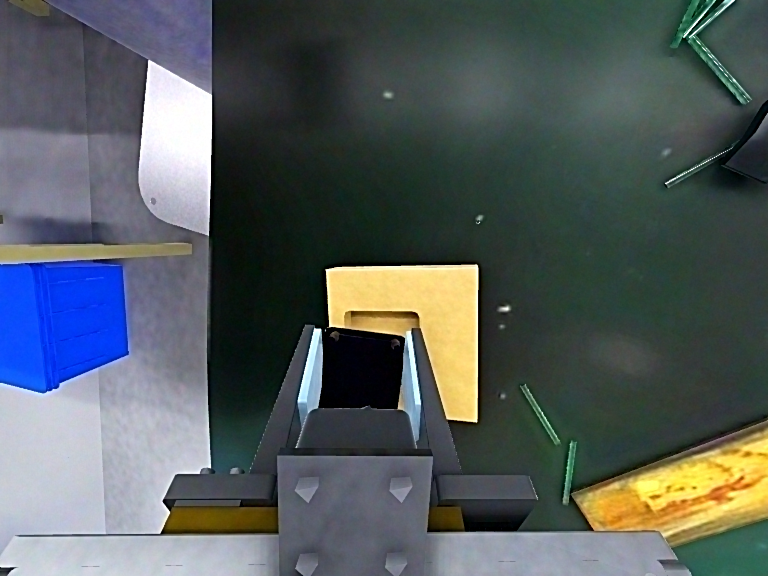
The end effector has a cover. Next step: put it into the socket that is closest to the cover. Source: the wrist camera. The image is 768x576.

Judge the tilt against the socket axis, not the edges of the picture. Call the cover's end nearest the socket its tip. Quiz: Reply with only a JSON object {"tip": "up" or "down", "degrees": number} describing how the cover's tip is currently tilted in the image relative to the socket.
{"tip": "down", "degrees": 10}
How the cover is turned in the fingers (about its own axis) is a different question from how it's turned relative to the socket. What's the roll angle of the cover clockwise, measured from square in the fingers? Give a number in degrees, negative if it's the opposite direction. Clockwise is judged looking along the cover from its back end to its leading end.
6
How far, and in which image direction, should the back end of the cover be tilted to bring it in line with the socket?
16° to the left
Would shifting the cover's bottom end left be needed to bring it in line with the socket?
No
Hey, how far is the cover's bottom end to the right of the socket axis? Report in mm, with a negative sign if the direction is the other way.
-3.8
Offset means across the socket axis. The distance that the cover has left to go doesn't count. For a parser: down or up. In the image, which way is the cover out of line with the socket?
down
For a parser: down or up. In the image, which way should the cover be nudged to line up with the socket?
up
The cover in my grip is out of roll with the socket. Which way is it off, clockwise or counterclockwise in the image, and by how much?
Clockwise, by 9°.
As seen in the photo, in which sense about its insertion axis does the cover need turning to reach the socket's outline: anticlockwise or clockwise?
anticlockwise
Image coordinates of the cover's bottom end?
(360, 376)
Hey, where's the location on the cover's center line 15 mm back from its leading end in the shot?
(358, 384)
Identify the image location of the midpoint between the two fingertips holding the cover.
(362, 351)
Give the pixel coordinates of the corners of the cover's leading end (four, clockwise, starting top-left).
(325, 324), (407, 335), (394, 427), (312, 416)
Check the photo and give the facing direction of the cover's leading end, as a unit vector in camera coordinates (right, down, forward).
[-0.04, 0.02, 1.00]
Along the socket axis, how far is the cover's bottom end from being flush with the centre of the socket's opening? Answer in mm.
26.1 mm
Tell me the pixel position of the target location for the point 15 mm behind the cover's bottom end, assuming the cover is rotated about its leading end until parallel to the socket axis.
(349, 390)
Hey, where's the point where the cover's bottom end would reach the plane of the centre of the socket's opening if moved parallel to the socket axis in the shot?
(375, 356)
